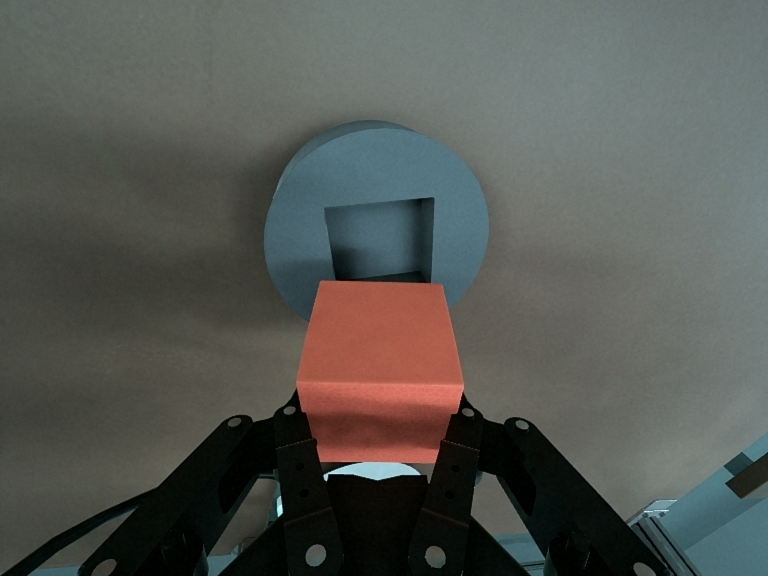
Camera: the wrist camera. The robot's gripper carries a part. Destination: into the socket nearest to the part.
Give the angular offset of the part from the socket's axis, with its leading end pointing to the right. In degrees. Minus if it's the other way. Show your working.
Leading end at (380, 325)
50 mm back along its center line: (379, 406)
If it were straight, that would be at (400, 397)
The difference has a component of 23.6 px to the left
At about 2.33 px/mm, that's 23.6 / 2.33 = 10.1 mm
Its back end leans asin(10.1 / 50) = 12° that way, so its leading end points to the right
=> 12
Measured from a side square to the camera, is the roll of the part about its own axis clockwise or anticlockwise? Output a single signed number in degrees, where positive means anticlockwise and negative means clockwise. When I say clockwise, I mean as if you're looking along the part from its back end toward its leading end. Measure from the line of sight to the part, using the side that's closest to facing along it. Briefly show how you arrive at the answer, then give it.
Across its leading end, its midline runs from (325, 323) to (435, 326)
Square to the camera, that would run from (325, 324) to (435, 325)
So it's rolled about 0°
=> 0
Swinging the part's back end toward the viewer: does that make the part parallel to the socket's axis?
yes
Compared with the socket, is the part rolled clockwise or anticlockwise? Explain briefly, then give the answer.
Across its leading end, its midline runs from (325, 323) to (435, 326)
Matched to the socket, that would run from (325, 326) to (435, 323)
So it's rolled about 3° clockwise
=> clockwise
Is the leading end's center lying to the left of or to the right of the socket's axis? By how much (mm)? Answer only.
14.1 mm left
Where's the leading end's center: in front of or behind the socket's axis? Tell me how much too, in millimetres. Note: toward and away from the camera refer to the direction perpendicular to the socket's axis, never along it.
25.2 mm behind
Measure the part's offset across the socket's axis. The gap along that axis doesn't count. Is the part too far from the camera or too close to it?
Too far from the camera, by 25.2 mm.
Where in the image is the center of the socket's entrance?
(382, 252)
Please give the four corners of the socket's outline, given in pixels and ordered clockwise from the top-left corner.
(322, 207), (434, 196), (430, 289), (336, 302)
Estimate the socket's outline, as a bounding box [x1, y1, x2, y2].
[322, 196, 434, 302]
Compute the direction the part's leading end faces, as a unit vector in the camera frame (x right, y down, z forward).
[0.00, -0.62, 0.79]
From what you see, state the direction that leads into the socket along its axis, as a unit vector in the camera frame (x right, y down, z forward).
[-0.18, -0.52, 0.83]
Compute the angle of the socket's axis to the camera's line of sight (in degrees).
28
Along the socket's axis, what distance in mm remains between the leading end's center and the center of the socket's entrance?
32.3 mm
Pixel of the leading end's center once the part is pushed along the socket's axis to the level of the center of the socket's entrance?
(371, 293)
